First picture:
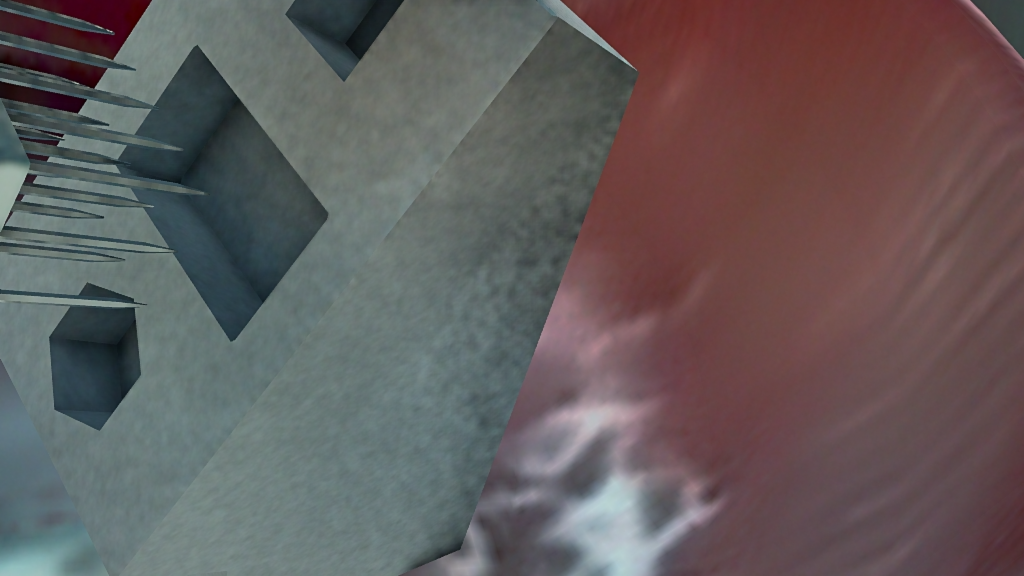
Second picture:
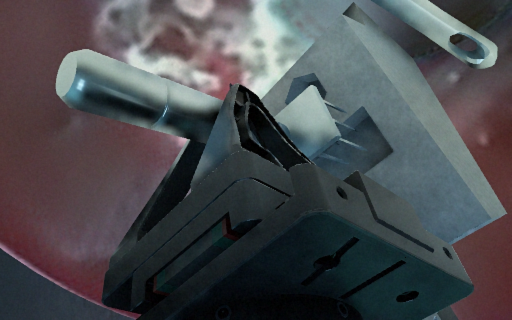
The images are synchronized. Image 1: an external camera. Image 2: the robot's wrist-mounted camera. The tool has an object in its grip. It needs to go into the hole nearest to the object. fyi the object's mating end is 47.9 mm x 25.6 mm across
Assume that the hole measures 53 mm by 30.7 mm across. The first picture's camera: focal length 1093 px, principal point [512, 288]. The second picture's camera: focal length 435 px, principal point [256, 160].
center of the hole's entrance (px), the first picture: [213, 187]
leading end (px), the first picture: [130, 164]
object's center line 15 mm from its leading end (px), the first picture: [44, 149]
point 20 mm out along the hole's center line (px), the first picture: [124, 162]
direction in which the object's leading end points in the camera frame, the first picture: [0.67, 0.07, 0.74]
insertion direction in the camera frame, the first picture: [0.54, 0.14, 0.83]
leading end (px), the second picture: [322, 157]
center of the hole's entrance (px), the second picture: [341, 157]
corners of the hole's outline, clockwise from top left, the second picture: [297, 162], [362, 105], [394, 151], [322, 205]
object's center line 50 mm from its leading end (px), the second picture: [258, 136]
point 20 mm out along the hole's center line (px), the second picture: [321, 156]
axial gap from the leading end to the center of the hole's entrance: 19.0 mm
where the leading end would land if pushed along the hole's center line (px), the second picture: [341, 157]
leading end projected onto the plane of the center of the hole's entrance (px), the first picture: [214, 188]
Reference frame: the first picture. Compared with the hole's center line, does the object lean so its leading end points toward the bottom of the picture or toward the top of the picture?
up
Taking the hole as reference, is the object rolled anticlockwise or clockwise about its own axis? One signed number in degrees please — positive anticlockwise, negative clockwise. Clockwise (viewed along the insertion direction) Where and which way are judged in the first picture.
-1.1
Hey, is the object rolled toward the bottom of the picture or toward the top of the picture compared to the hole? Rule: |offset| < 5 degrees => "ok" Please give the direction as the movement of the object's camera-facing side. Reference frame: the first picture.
ok
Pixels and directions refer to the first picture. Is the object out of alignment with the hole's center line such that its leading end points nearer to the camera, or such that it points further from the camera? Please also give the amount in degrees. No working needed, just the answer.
nearer, 8.0 degrees
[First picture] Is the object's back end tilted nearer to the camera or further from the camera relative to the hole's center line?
further
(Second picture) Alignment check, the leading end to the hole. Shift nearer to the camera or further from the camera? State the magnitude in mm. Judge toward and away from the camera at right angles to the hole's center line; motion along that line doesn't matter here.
nearer, 0.2 mm
